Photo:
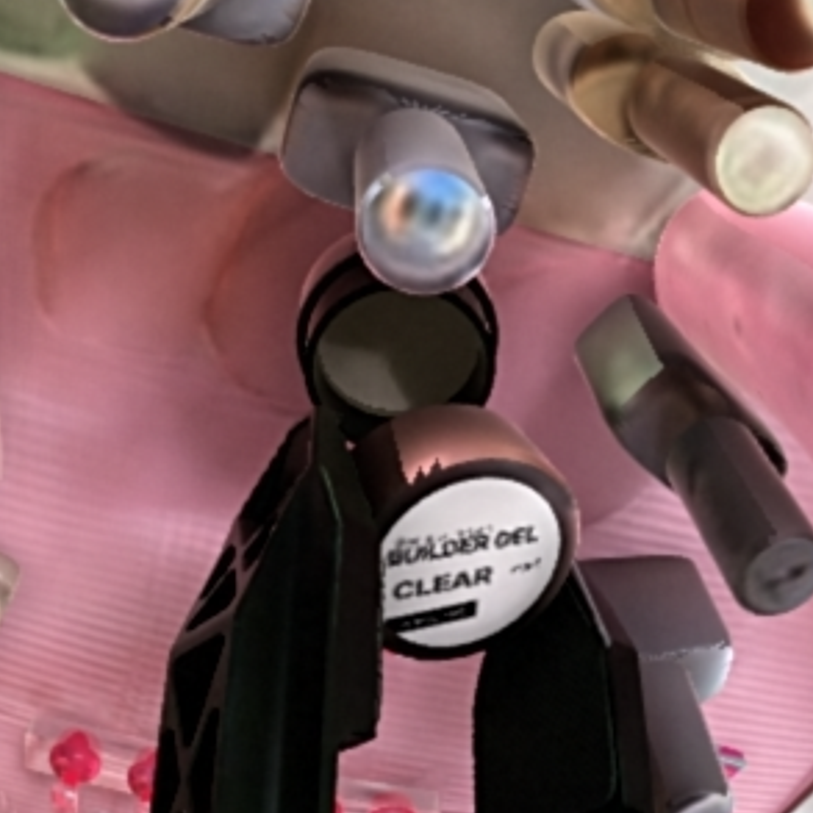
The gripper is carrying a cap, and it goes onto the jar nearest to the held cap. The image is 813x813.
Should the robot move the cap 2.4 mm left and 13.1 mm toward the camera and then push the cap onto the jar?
Not yet. Tilt the cap's back end 15° left, pivoting on its leading end. Then make that move, and slide it straight on.
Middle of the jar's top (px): [400, 371]
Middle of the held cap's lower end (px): [431, 510]
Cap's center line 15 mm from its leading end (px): [467, 565]
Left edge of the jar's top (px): [303, 383]
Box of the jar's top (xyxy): [303, 280, 496, 454]
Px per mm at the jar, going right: 5.9
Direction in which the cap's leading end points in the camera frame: [-0.30, -0.40, 0.87]
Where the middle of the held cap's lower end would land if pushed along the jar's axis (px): [422, 436]
